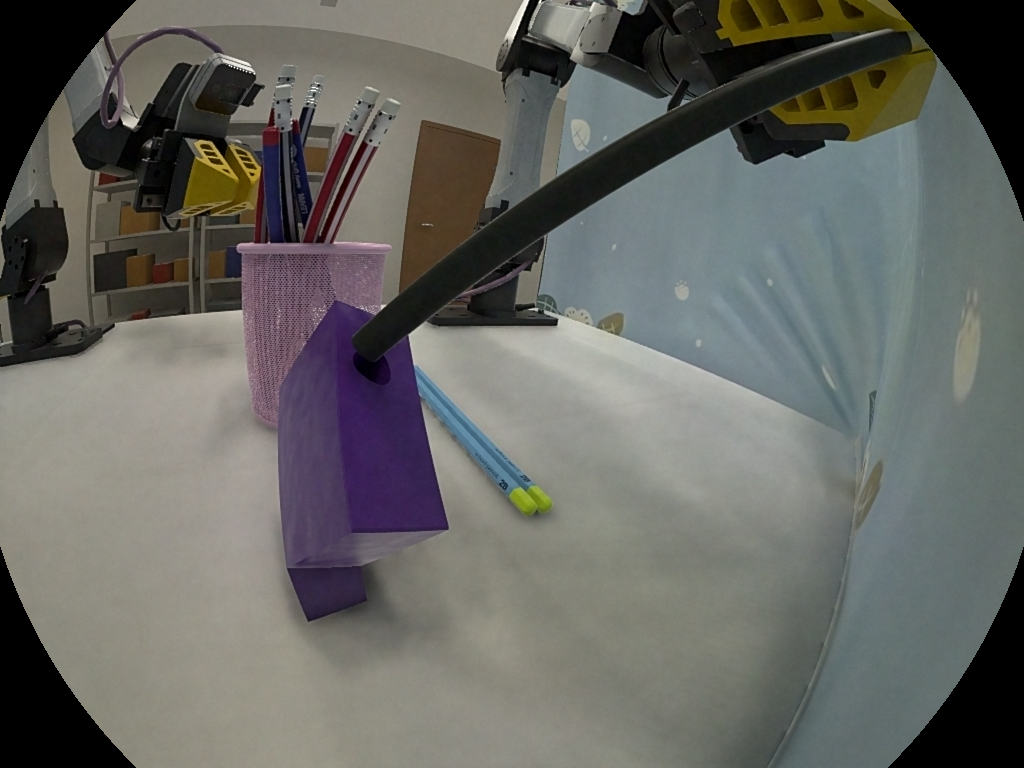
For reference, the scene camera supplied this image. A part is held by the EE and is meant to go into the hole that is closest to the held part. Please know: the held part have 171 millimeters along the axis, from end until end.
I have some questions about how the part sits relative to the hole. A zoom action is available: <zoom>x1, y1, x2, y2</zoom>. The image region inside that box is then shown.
<zoom>270, 220, 450, 400</zoom>
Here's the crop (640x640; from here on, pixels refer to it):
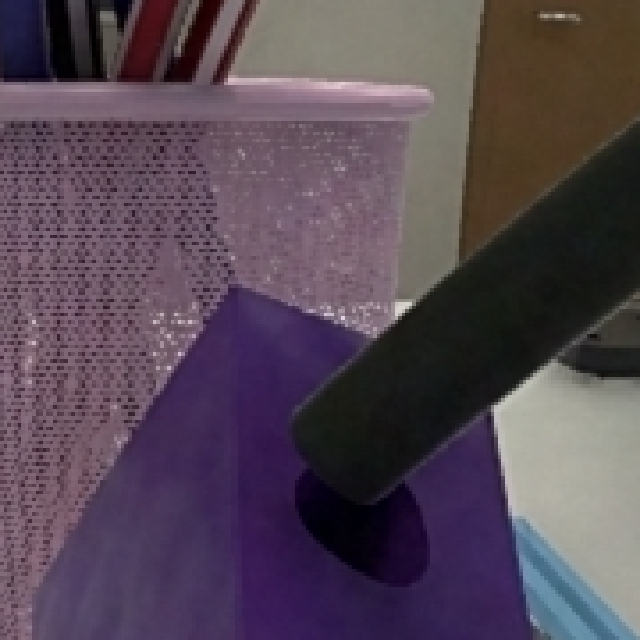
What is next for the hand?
Tilt the part's tail end 6.6° to the left and 4.6° nearer to the camera, pivoting on its leading end. Shift the part 0.39 cm to the right and 0.28 cm further from the camera. Then guide it straight in.
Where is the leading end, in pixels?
[340, 449]
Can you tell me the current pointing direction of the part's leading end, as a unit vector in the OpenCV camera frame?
[-0.81, 0.48, 0.34]
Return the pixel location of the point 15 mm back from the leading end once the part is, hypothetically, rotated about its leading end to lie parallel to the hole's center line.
[489, 281]
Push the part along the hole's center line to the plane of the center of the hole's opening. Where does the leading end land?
[299, 496]
